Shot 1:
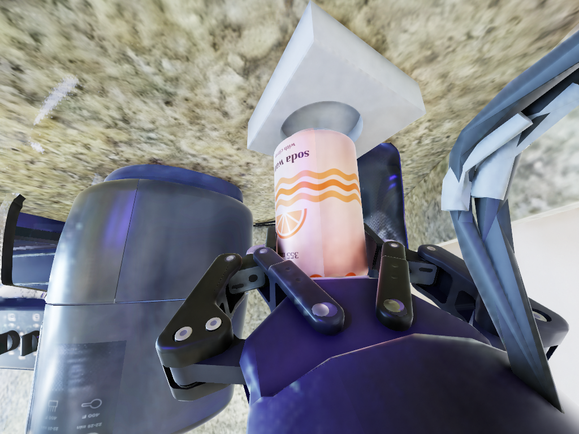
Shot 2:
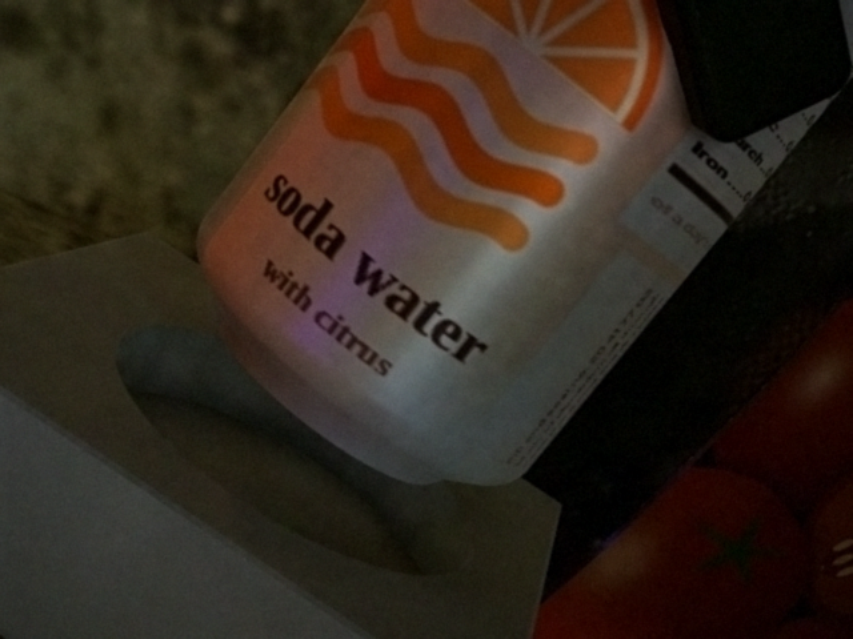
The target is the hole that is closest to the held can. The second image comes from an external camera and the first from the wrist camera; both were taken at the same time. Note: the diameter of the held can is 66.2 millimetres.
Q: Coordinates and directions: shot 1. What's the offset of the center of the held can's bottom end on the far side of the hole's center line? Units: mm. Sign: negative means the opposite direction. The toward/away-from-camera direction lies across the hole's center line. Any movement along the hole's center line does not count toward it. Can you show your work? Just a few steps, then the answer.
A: Shot 1: leading end at (312, 144), hole at (320, 134)
Shot 2: leading end at (327, 394), hole at (301, 442)
Let g be the gap along the axis, d the offset away from shot 1's camera, and s the offset to the right in shot 1
s ≈ -6.9 mm
In shot 1 it looks 6.3 mm out along the axis: 0.78 g + 0.62 d + 0.01 s = 6.3
In shot 2 it looks -0.7 mm across the axis (right is positive): 0.82 d - 0.57 s = -0.7
Solving: g = 12.7 mm, d = -5.6 mm
Answer: -5.6

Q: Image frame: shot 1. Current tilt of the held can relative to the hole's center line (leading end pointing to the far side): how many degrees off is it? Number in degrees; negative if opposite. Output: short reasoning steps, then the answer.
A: If it were straight, the held can would be seen about 54° from end-on
It's seen about 60° from end-on
Its back end leans 60 - 54 = 6° to the far side, so its leading end points to the near side
Answer: -6

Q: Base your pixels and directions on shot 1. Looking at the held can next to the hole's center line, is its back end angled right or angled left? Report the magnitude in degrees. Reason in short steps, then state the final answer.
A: Leading end at (312, 144)
50 mm back along its center line: (316, 201)
If it were straight, that would be at (316, 199)
The difference has a component of 0.5 px left
At about 1.29 px/mm, that's 0.5 / 1.29 = 0.4 mm
Its back end leans asin(0.4 / 50) = 0° that way
Answer: 0°
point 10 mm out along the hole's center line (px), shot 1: (321, 144)
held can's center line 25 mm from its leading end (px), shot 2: (420, 275)
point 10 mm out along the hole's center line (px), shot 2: (331, 395)
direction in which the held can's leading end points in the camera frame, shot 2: [-0.61, 0.78, 0.15]
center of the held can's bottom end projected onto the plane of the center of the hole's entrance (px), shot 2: (288, 455)
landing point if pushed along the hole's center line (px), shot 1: (312, 131)
